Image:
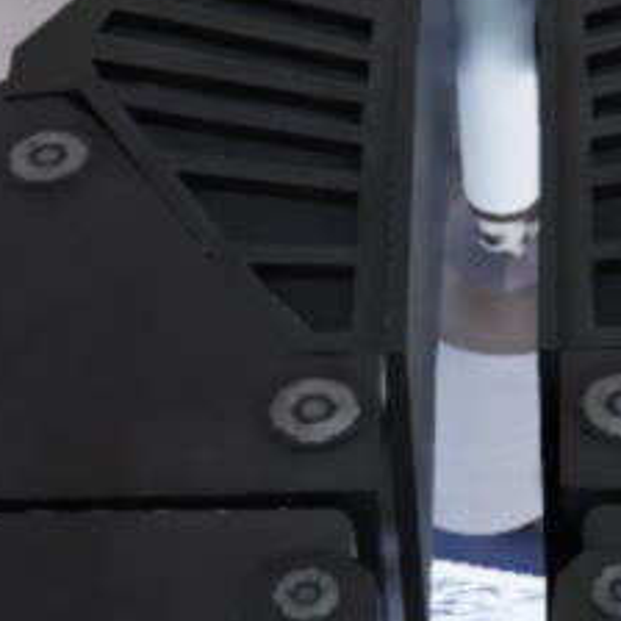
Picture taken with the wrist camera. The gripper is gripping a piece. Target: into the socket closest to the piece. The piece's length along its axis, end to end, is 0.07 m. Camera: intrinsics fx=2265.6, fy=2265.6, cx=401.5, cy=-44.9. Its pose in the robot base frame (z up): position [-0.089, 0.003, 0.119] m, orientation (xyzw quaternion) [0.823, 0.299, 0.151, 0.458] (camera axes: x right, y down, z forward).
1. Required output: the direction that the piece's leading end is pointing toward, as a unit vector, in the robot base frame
[0.65, -0.69, 0.30]

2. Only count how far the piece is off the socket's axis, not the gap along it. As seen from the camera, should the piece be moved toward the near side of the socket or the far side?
far

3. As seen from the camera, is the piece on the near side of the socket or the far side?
near

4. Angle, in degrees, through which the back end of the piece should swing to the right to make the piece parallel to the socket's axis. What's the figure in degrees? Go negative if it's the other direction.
7

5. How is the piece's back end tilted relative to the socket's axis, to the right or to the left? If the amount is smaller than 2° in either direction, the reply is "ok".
left

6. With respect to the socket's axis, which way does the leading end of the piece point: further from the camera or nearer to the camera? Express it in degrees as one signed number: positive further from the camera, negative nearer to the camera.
-17

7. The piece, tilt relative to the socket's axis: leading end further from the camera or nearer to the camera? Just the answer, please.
nearer

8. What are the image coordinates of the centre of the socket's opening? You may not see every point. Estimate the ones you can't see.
[499, 234]

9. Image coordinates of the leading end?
[505, 244]

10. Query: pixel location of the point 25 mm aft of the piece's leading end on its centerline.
[495, 32]

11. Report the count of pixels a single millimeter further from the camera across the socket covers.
10.2

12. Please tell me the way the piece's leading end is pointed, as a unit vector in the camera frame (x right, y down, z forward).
[0.06, 0.77, 0.64]

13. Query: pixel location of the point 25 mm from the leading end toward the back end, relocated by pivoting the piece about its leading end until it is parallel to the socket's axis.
[522, 108]

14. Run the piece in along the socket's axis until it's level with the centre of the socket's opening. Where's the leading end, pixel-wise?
[503, 255]
